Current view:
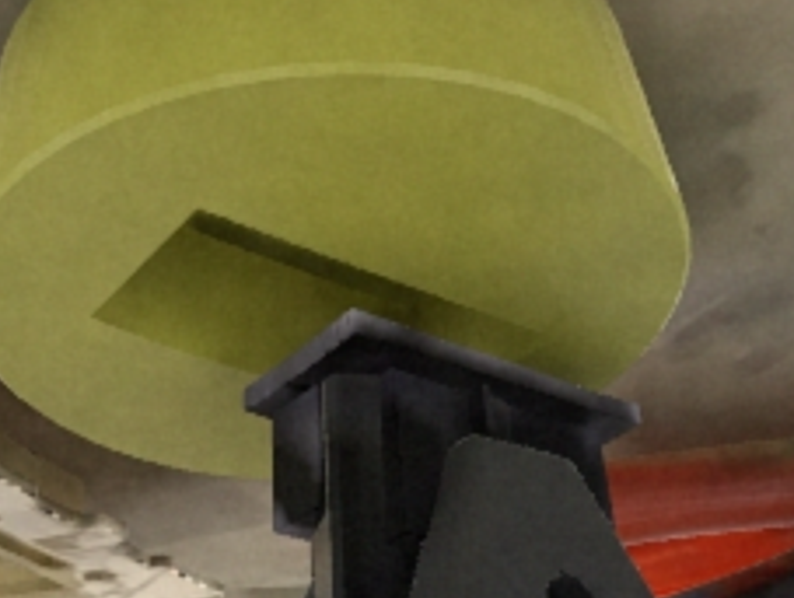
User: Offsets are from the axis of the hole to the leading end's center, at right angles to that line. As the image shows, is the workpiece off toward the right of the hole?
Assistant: Yes
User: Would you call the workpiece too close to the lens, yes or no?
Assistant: No
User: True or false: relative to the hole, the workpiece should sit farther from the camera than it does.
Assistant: False
